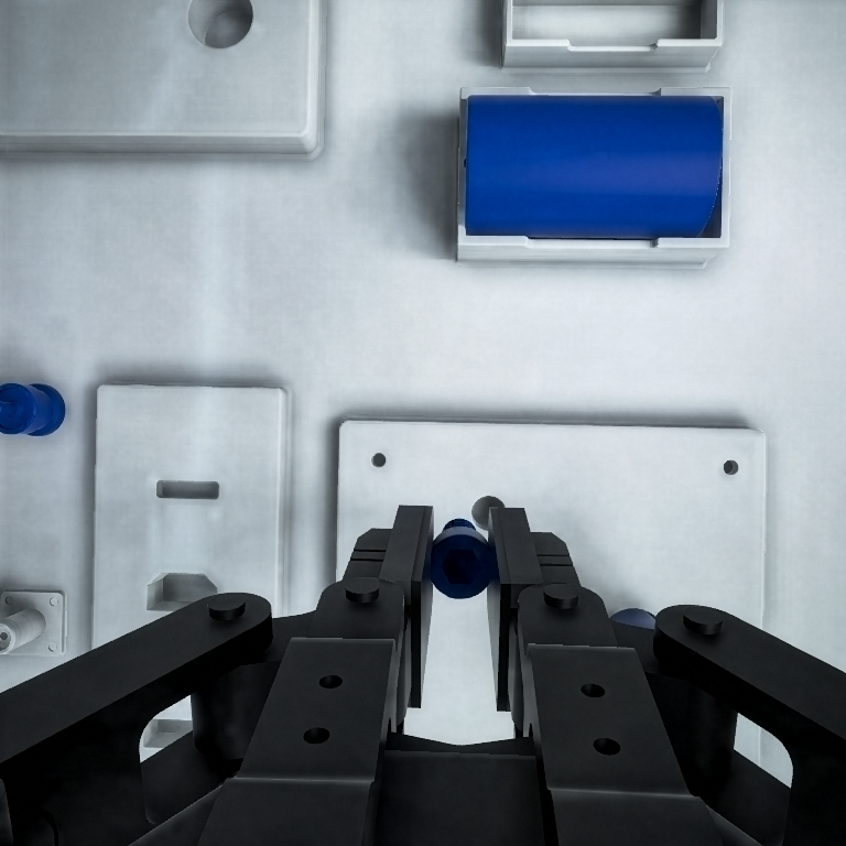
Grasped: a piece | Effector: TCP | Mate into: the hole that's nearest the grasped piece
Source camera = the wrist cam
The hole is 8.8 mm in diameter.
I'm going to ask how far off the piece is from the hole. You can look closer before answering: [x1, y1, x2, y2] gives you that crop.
[400, 490, 540, 630]
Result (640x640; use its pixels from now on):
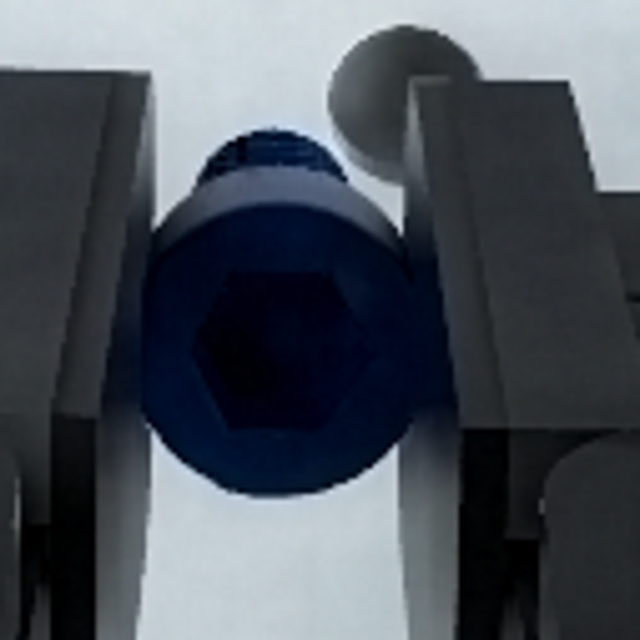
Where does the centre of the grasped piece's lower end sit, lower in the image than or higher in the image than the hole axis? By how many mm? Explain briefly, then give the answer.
Leading end at (271, 209), hole at (406, 105)
Gap along the axis ≈ 26.6 mm
Pushed straight in, it lands at (271, 144)
Its miss has a component of 39.6 px toward the bottom of the picture
Scale that way ≈ 17.65 px/mm
Offset = 39.6 / 17.65 = 2.2 mm
Answer: 2.2 mm lower
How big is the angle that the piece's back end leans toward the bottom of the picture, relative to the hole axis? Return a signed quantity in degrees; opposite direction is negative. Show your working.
Leading end at (271, 209)
20 mm back along its center line: (276, 305)
If it were straight, that would be at (272, 271)
The difference has a component of 33.6 px toward the bottom of the picture
At about 22.88 px/mm, that's 33.6 / 22.88 = 1.5 mm
Its back end leans asin(1.5 / 20) = 4° that way, so its leading end points toward the top of the picture
Answer: 4
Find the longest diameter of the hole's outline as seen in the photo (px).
158
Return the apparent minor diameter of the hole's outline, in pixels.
153
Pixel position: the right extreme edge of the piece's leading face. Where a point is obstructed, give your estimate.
(355, 209)
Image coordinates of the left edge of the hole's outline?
(327, 105)
